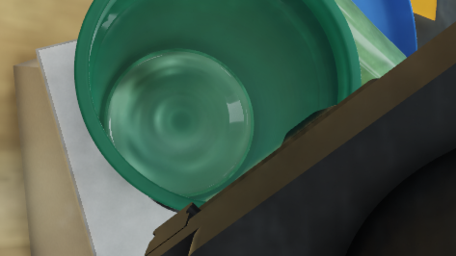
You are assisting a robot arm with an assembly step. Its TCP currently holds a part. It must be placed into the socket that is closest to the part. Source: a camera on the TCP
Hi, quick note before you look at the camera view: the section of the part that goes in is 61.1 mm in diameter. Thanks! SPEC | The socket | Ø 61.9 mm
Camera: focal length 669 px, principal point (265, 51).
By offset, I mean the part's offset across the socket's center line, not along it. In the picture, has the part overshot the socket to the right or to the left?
It has overshot to the left.
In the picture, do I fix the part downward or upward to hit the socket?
Fix it downward in the picture.
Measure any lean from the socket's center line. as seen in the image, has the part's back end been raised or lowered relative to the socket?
it's been raised.
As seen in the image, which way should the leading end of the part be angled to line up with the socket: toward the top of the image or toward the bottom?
top
